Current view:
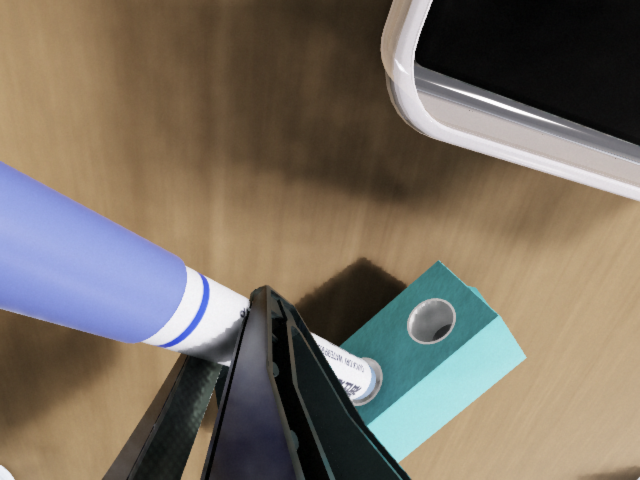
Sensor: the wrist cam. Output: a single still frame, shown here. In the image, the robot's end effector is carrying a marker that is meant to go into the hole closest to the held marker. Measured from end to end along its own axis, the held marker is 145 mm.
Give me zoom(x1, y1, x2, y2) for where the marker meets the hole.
zoom(310, 340, 410, 440)
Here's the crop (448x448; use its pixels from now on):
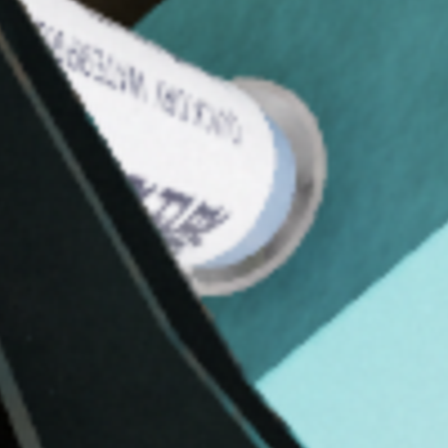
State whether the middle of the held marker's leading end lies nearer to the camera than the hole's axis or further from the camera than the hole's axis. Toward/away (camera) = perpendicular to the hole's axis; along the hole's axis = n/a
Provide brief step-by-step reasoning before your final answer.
Leading end at (221, 184), hole at (224, 183)
Gap along the axis ≈ 3.6 mm
Pushed straight in, it lands at (240, 195)
Its miss has a component of 19.7 px nearer to the camera
Scale that way ≈ 9.35 px/mm
Offset = 19.7 / 9.35 = 2.1 mm
Answer: nearer
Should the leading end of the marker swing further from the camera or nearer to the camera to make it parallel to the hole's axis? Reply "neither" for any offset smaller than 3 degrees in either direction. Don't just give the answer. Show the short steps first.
If it were straight, the marker would be seen about 33° from end-on
It's seen about 25° from end-on
Its back end leans 33 - 25 = 8° nearer to the camera, so its leading end points further from the camera
Answer: nearer
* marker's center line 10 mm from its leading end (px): (175, 166)
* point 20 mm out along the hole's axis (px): (111, 116)
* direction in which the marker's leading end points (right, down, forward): [0.48, 0.43, 0.76]
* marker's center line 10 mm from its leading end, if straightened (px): (165, 151)
